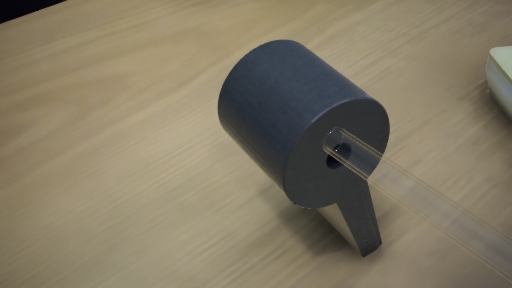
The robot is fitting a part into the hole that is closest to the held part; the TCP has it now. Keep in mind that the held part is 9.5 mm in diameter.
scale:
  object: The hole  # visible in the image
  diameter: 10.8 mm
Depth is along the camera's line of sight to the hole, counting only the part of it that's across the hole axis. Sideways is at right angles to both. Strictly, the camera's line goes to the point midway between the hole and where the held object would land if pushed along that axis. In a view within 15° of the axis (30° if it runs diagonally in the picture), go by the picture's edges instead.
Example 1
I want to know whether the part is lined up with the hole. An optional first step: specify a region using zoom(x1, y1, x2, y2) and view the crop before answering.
zoom(250, 80, 390, 220)
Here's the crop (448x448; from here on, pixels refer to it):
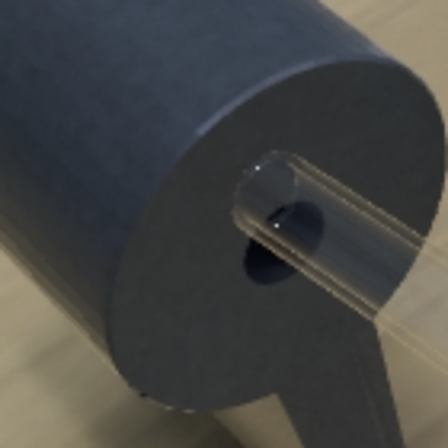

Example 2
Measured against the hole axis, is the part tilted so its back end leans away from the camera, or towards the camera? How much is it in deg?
3° towards

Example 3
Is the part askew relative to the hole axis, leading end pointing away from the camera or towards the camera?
away

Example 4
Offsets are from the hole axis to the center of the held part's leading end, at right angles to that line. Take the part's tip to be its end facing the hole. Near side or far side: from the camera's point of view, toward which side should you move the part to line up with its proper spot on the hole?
Far side

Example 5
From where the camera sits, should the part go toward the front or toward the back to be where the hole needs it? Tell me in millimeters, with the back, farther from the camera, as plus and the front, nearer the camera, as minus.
+11.5 mm

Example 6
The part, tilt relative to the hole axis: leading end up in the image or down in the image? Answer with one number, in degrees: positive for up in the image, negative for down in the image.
-5

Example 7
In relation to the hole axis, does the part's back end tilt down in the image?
no
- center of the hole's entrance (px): (284,243)
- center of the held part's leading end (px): (267,191)
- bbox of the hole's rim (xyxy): [244, 200, 324, 284]
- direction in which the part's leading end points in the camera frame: [-0.55, -0.43, 0.72]
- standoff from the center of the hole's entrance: 2.4 mm
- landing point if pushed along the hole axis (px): (253,179)
